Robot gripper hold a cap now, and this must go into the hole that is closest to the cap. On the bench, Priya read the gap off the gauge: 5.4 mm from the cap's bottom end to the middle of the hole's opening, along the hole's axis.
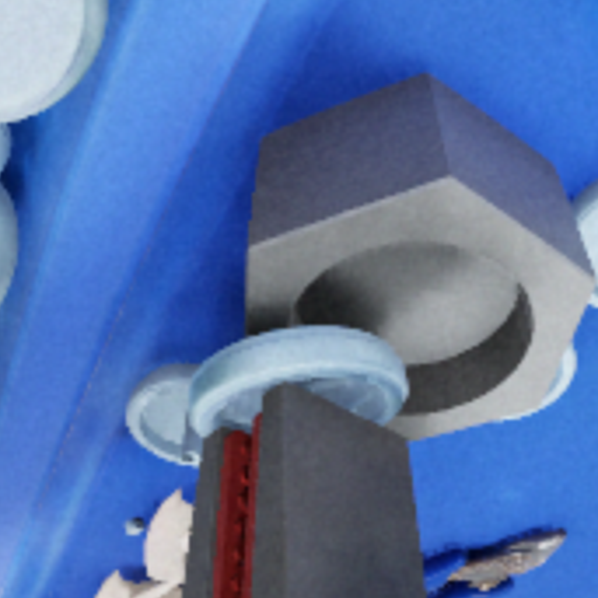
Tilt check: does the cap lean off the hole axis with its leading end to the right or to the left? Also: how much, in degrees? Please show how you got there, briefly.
Leading end at (294, 375)
10 mm back along its center line: (303, 437)
If it were straight, that would be at (292, 428)
The difference has a component of 10.2 px to the right
At about 7.02 px/mm, that's 10.2 / 7.02 = 1.5 mm
Its tail end leans asin(1.5 / 10) = 9° that way, so its leading end points to the left
So: Left, 9 deg

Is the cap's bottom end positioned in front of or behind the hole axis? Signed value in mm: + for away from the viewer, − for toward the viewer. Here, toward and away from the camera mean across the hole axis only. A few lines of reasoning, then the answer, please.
Leading end at (294, 375), hole at (411, 338)
Gap along the axis ≈ 5.4 mm
Pushed straight in, it lands at (295, 348)
Its miss has a component of 7.9 px away from the viewer
Scale that way ≈ 4.54 px/mm
Offset = 7.9 / 4.54 = 1.7 mm
So: 1.7

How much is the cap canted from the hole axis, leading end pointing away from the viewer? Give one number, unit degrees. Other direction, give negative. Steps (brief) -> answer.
Leading end at (294, 375)
10 mm back along its center line: (303, 437)
If it were straight, that would be at (292, 428)
The difference has a component of 12.5 px away from the viewer
At about 4.26 px/mm, that's 12.5 / 4.26 = 2.9 mm
Its tail end leans asin(2.9 / 10) = 17° that way, so its leading end points toward the viewer
So: -17

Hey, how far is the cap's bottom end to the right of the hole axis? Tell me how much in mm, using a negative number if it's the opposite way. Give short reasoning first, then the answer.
Leading end at (294, 375), hole at (411, 338)
Gap along the axis ≈ 5.4 mm
Pushed straight in, it lands at (295, 348)
Its miss has a component of 116.6 px to the left
Scale that way ≈ 6.58 px/mm
Offset = 116.6 / 6.58 = 17.7 mm
So: -17.7
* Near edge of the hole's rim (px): (416, 241)
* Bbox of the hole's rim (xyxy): [288, 241, 533, 415]
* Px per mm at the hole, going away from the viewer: 4.6
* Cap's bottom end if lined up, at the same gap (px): (414, 364)
